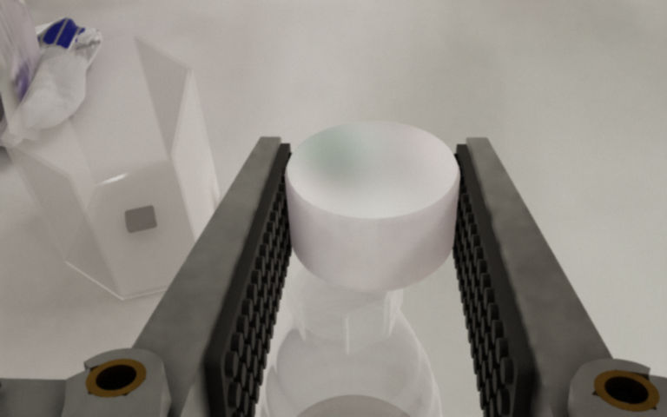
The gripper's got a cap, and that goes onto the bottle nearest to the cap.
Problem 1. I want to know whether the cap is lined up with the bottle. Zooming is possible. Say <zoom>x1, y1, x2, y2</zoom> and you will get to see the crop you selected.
<zoom>230, 107, 540, 417</zoom>
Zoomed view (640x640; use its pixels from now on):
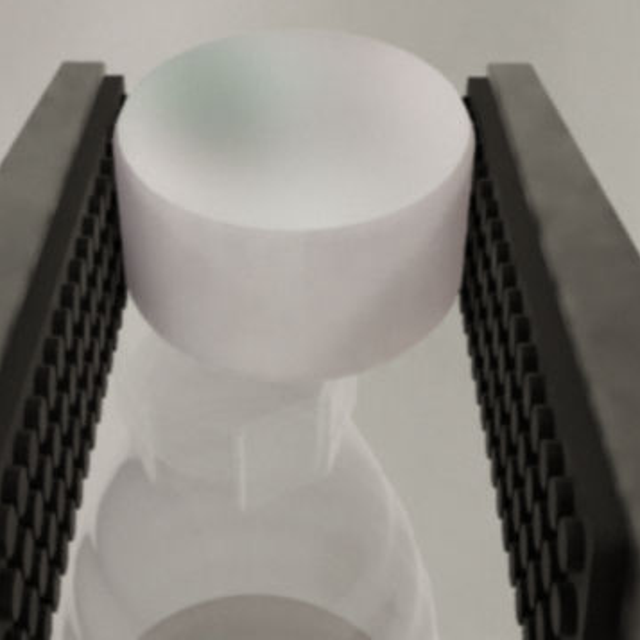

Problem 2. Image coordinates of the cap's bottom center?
(292, 273)

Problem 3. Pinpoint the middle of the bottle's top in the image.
(232, 330)

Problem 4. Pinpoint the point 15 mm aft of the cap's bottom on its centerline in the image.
(292, 150)

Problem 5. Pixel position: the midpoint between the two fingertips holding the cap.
(293, 168)

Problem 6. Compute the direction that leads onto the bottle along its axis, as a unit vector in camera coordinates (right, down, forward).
[0.03, 0.66, 0.75]

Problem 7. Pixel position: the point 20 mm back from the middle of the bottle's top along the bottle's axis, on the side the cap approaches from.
(228, 209)

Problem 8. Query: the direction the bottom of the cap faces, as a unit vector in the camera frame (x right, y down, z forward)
[0.03, 0.79, 0.62]

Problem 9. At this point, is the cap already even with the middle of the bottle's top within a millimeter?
no

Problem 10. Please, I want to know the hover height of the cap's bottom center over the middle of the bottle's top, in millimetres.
15.9 mm

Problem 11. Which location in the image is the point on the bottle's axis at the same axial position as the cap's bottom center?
(229, 236)

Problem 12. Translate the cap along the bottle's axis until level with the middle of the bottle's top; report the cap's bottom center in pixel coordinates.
(290, 366)

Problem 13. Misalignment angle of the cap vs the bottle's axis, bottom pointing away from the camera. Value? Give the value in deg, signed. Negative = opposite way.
-10.5

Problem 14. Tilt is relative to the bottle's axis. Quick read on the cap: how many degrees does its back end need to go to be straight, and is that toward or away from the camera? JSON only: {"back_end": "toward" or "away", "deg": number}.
{"back_end": "toward", "deg": 10.5}

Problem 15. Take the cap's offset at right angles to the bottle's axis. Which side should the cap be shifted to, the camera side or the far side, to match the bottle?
The far side, 4.9 mm.

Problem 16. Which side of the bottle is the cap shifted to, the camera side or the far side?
The camera side, 4.9 mm.
